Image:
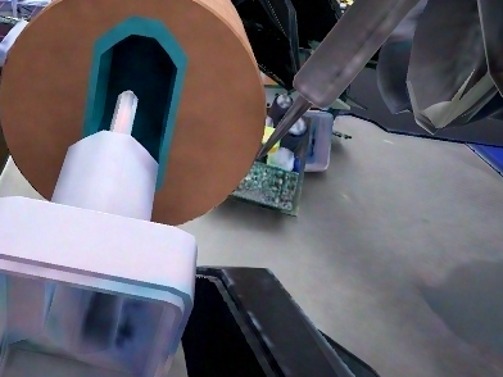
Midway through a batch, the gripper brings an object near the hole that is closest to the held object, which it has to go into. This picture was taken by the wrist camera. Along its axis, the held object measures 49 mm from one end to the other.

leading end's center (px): [123, 129]
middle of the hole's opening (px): [129, 117]
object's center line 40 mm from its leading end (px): [82, 307]
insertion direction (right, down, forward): [0.07, -0.37, 0.93]
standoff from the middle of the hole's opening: 5.7 mm
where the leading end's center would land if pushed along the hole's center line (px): [126, 118]
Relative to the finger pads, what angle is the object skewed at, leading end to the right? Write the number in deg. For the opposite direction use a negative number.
+13
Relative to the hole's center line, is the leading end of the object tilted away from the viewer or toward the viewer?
toward
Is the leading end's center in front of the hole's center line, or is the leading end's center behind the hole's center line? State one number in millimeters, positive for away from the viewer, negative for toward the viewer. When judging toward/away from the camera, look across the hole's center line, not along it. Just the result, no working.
+0.4
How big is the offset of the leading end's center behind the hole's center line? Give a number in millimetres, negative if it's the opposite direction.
+0.4
